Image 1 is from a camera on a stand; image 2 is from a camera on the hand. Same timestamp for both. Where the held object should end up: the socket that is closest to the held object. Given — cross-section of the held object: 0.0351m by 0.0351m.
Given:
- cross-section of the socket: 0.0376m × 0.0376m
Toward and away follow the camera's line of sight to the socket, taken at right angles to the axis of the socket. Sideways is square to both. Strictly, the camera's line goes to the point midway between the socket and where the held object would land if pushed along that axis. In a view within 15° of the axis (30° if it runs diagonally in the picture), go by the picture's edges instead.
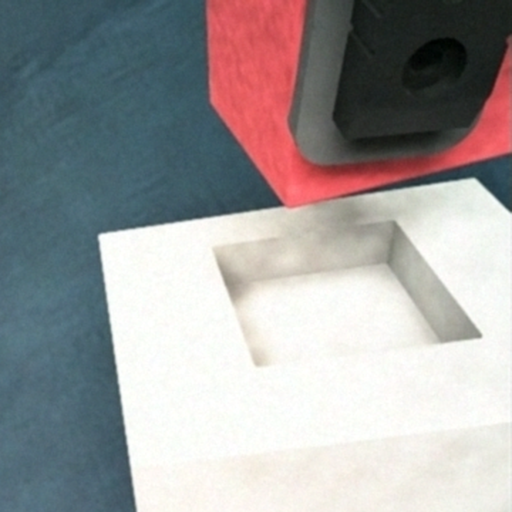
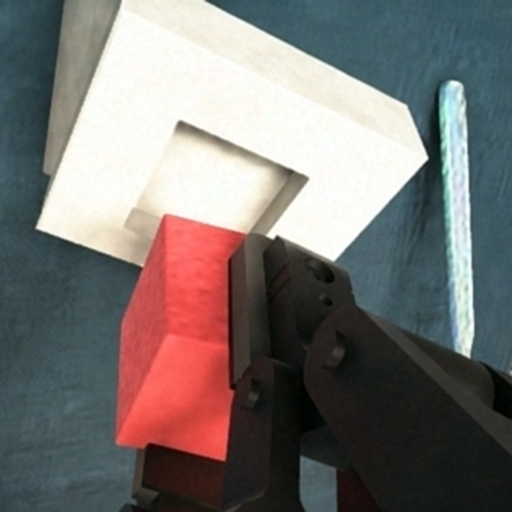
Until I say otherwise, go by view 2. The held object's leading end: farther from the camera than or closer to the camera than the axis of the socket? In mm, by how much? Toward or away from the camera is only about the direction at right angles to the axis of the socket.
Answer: Closer, 0.3 mm
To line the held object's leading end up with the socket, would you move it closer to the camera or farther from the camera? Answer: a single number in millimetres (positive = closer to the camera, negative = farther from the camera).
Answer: -0.3
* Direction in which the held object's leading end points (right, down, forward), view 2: [-0.03, -0.72, 0.69]
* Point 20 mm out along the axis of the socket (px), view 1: [343, 192]
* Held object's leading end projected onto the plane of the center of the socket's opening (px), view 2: [212, 203]
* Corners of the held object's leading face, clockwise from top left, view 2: [164, 211], [315, 250], [251, 350], [120, 323]
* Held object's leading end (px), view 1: [352, 123]
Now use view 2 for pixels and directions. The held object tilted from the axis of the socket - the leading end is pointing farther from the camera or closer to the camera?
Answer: Farther
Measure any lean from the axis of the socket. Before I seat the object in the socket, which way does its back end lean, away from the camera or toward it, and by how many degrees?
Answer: Toward the camera, by 2.5 degrees.
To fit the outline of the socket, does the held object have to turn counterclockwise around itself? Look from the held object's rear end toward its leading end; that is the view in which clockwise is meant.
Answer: No
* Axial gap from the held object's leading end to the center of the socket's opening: 32.4 mm
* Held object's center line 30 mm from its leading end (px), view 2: [222, 390]
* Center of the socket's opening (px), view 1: [331, 286]
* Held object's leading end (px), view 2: [212, 288]
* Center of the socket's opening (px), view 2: [212, 203]
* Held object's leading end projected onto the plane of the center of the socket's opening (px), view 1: [332, 287]
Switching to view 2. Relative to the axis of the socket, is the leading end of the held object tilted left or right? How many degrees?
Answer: Left, 3.6°
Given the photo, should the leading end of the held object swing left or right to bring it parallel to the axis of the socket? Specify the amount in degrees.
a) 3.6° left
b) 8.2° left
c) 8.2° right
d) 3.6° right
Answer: d
